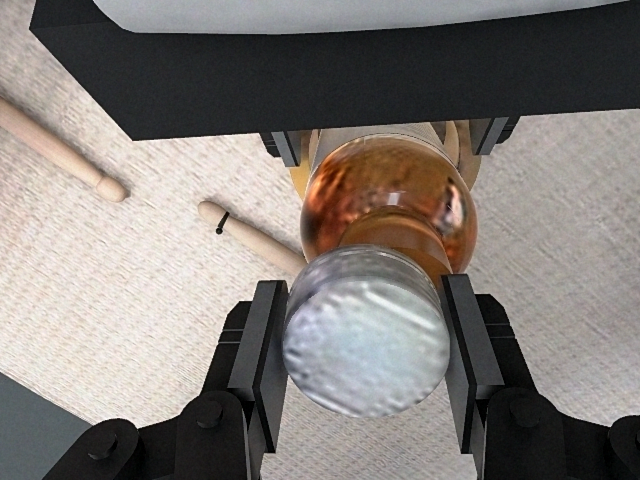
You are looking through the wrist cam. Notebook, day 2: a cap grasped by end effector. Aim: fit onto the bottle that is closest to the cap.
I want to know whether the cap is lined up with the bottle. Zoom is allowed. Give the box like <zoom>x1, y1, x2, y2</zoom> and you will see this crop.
<zoom>230, 130, 580, 480</zoom>
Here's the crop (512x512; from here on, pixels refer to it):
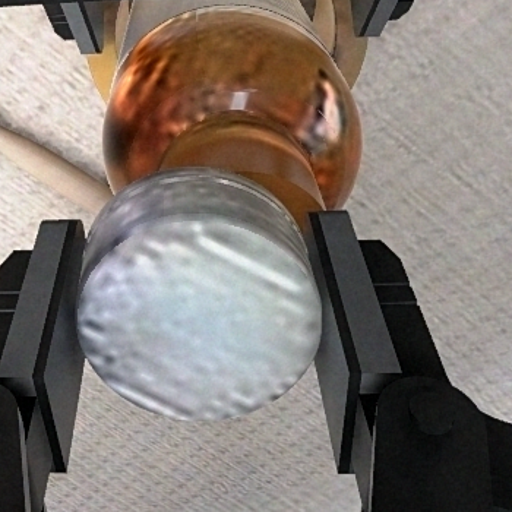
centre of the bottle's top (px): (242, 250)
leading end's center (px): (193, 267)
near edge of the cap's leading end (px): (189, 165)
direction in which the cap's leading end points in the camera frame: [0.08, -0.39, 0.92]
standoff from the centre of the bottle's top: 5.8 mm
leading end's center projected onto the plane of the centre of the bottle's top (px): (194, 249)
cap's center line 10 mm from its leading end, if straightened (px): (192, 302)

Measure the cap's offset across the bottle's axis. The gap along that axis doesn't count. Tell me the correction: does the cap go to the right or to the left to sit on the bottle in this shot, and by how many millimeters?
To the right, 9.1 millimeters

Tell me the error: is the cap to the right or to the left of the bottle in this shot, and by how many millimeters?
To the left, 9.1 millimeters

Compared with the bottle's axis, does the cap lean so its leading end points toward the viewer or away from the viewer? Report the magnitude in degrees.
4° away

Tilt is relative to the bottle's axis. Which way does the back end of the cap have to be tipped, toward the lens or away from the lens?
Away from the lens
